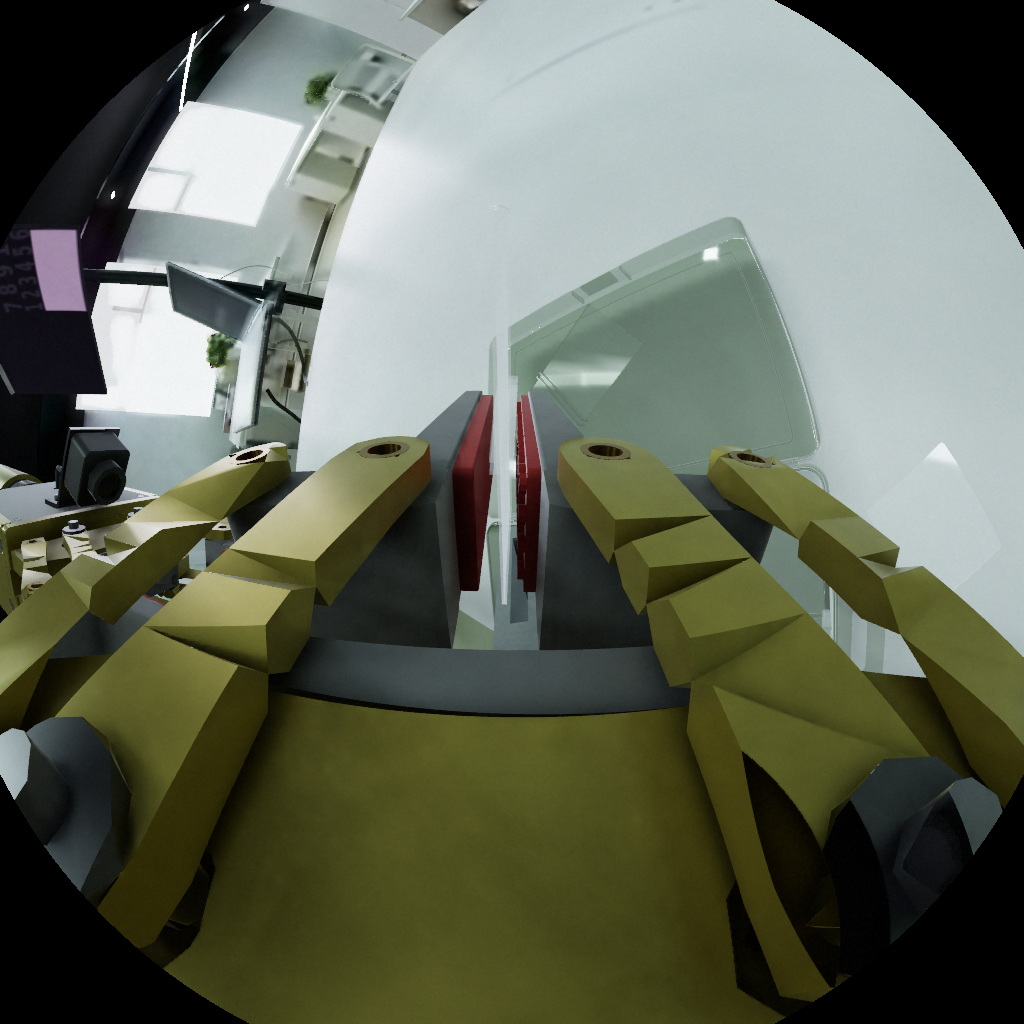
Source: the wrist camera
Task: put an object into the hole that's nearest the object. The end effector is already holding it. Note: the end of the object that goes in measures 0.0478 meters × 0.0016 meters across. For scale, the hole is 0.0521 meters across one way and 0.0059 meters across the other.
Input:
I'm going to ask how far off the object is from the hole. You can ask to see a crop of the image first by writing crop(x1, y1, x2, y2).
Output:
crop(190, 90, 760, 660)
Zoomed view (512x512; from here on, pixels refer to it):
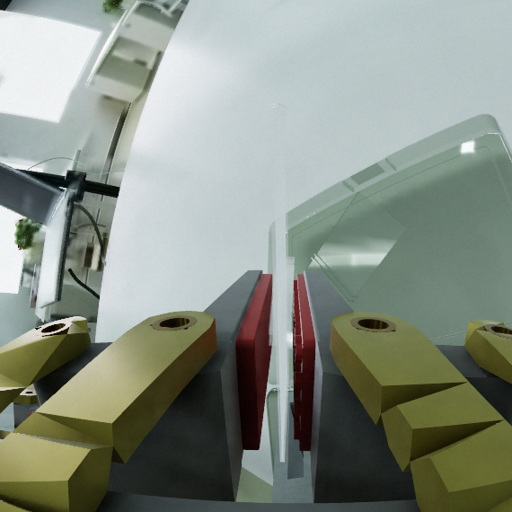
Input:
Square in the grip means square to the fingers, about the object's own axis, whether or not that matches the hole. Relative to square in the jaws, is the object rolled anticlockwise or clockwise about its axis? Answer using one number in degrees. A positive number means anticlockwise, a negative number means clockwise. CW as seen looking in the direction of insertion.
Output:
-1
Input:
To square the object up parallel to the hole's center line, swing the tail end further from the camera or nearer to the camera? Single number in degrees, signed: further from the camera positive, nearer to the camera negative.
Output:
+17
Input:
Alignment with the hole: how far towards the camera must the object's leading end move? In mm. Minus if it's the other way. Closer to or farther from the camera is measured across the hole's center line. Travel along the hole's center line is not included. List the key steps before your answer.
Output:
Leading end at (285, 414), hole at (295, 434)
Gap along the axis ≈ 8.9 mm
Pushed straight in, it lands at (289, 431)
Its miss has a component of 4.1 px further from the camera
Scale that way ≈ 1.4 px/mm
Offset = 4.1 / 1.4 = 2.9 mm
Final answer: +2.9
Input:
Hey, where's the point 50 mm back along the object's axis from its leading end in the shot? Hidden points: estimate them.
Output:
(283, 308)
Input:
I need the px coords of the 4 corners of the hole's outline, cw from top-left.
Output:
(289, 402), (301, 400), (303, 477), (287, 479)
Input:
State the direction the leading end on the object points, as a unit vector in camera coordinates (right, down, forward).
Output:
[0.00, 0.73, 0.68]
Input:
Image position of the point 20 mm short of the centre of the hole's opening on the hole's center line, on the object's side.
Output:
(285, 393)
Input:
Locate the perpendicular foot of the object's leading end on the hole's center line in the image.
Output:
(291, 417)
